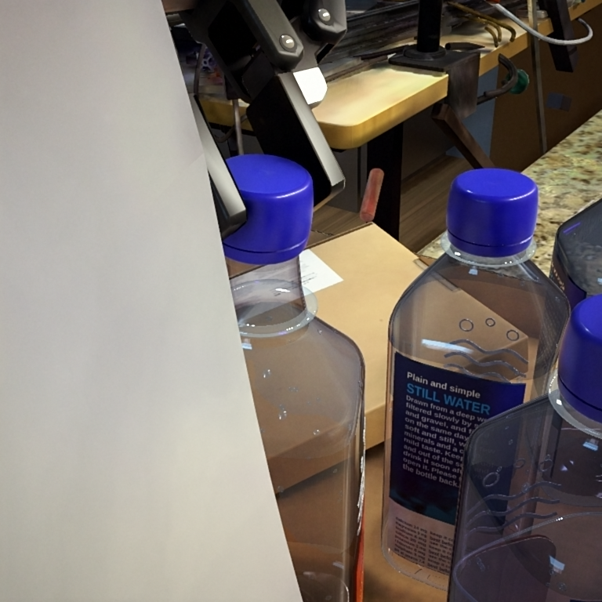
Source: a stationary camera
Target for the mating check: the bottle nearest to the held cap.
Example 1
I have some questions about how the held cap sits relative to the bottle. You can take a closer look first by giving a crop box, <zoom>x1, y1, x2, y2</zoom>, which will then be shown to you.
<zoom>160, 170, 340, 350</zoom>
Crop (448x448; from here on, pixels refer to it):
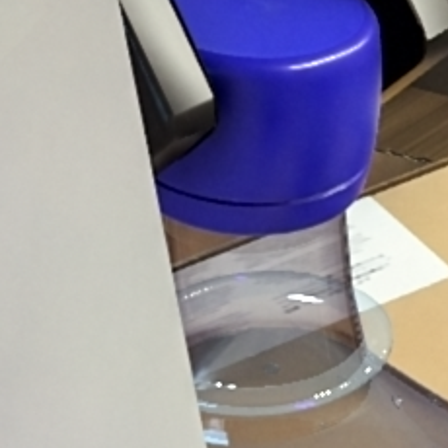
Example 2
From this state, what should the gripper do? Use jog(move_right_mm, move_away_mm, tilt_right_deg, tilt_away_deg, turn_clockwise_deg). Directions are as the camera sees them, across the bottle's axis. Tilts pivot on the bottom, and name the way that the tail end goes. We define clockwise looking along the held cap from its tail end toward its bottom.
jog(0.6, 0.2, -6, 4, 0)
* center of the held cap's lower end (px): [244, 173]
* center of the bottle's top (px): [252, 207]
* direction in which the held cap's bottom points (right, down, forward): [-0.08, 0.82, 0.57]
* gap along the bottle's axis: 4.7 mm
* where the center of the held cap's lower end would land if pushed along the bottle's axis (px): [247, 208]
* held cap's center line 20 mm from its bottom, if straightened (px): [233, 16]
